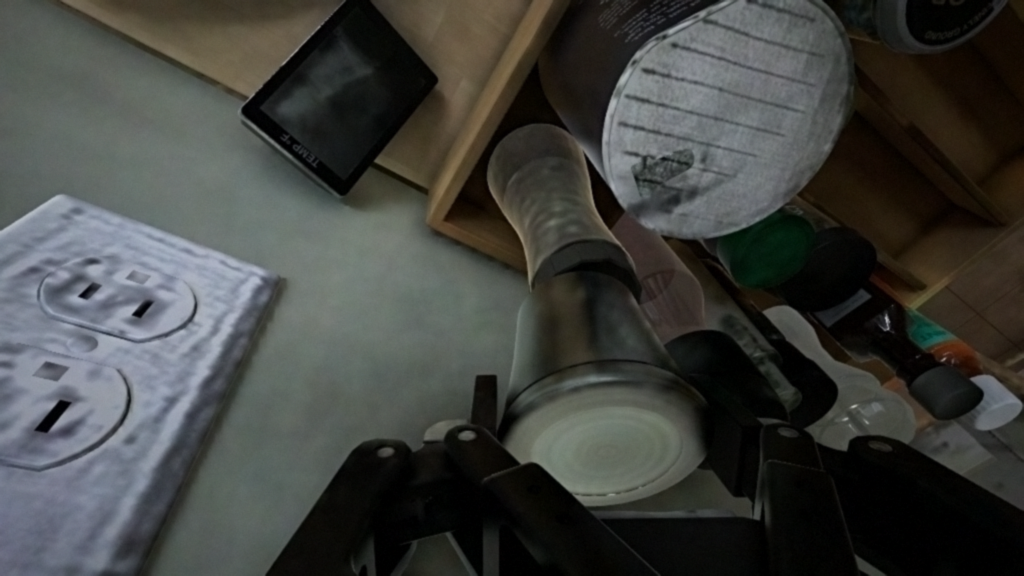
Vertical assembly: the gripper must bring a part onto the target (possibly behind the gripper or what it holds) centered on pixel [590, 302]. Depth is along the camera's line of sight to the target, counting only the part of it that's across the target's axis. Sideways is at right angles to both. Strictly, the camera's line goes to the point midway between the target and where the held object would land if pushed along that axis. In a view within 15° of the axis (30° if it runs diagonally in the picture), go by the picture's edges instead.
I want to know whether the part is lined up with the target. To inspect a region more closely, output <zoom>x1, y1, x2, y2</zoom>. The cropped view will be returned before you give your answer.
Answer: <zoom>420, 150, 760, 490</zoom>
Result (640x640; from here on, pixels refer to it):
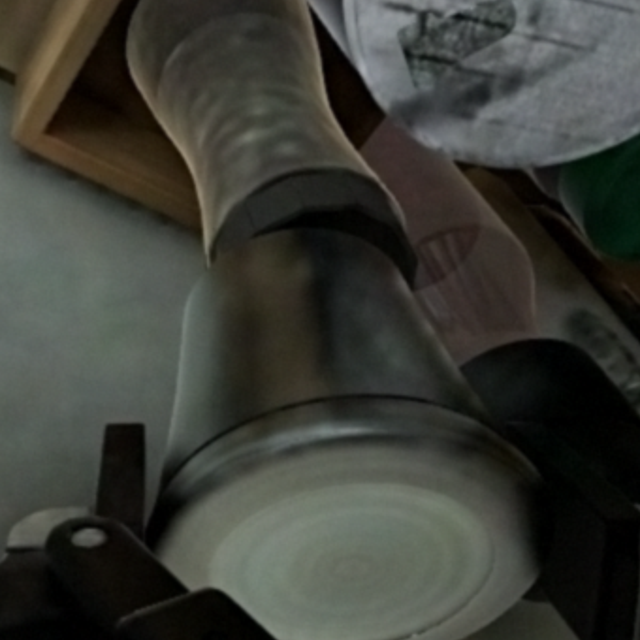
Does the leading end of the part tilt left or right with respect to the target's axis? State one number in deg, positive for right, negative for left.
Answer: 5.3
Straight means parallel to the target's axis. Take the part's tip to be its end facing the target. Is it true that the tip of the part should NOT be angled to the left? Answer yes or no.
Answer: no
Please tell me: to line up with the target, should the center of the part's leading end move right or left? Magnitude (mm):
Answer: 7.5 mm right
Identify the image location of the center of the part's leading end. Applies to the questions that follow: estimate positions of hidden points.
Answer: [295, 319]
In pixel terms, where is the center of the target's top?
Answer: [320, 287]
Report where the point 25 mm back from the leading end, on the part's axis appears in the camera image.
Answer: [313, 405]
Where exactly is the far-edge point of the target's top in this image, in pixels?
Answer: [345, 354]
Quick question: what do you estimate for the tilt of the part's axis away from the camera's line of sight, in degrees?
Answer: 41.9
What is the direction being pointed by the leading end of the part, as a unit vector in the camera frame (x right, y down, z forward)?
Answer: [-0.03, -0.60, 0.80]
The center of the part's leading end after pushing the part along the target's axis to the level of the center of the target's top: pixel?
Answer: [287, 295]
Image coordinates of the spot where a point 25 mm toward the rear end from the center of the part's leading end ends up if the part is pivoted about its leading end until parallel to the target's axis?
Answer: [325, 402]
